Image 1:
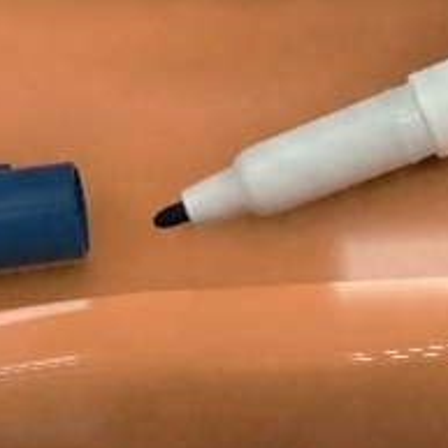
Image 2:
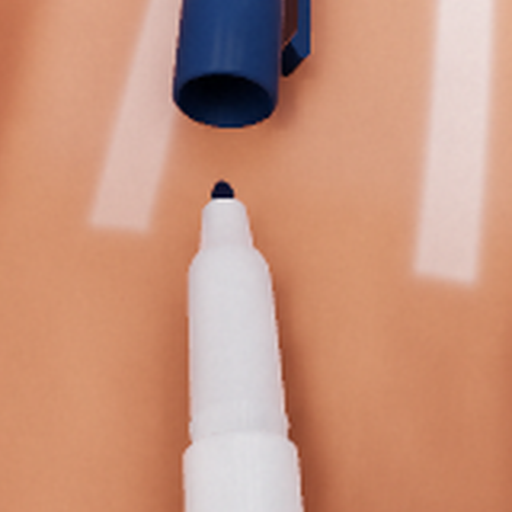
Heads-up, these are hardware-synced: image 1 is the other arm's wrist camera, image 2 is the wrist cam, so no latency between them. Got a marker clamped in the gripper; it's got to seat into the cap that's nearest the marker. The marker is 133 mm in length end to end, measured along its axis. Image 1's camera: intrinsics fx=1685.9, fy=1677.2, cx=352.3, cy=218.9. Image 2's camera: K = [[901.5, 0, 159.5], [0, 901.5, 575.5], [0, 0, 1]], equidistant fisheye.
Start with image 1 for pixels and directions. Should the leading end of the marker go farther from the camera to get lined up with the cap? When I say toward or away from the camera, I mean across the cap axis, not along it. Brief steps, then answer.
Image 1: leading end at (153, 223), cap at (81, 210)
Image 2: leading end at (221, 182), cap at (224, 101)
Let g be the gap along the axis, d the offset away from image 1's camera, and s the offset downward in image 1
s ≈ 2.5 mm
In image 1 it looks 7.7 mm out along the axis: 0.99 g + 0.11 d = 7.7
In image 2 it looks 0.5 mm across the axis (right is positive): 0.61 d - 0.8 s = 0.5
Solving: g = 7.3 mm, d = 4.1 mm
Final answer: No
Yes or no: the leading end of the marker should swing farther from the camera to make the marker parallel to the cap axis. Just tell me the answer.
No
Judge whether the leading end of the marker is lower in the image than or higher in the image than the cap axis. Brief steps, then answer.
Leading end at (153, 223), cap at (81, 210)
Gap along the axis ≈ 7.3 mm
Pushed straight in, it lands at (88, 232)
Its miss has a component of 22.2 px down in the image
Scale that way ≈ 9.0 px/mm
Offset = 22.2 / 9.0 = 2.5 mm
Final answer: Lower
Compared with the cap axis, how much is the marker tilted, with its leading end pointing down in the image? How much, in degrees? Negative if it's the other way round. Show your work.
Leading end at (153, 223)
30 mm back along its center line: (402, 125)
If it were straight, that would be at (417, 189)
The difference has a component of 64.6 px up in the image
At about 8.91 px/mm, that's 64.6 / 8.91 = 7.3 mm
Its rear end leans asin(7.3 / 30) = 14° that way, so its leading end points down in the image
Final answer: 14
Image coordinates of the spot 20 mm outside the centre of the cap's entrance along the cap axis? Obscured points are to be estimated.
(263, 187)
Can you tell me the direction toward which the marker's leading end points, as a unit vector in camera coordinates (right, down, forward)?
[-0.93, 0.36, 0.08]
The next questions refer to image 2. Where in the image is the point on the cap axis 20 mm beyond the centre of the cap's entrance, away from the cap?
(208, 270)
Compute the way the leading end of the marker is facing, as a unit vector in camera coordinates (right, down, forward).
[-0.01, -0.94, 0.34]
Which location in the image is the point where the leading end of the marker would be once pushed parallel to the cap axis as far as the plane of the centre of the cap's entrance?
(226, 126)
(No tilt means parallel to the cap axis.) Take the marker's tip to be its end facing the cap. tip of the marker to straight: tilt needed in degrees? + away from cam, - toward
-14°
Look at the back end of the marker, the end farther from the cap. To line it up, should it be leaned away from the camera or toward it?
Away
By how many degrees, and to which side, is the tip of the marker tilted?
7° to the left
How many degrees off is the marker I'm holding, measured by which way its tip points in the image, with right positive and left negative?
-7°
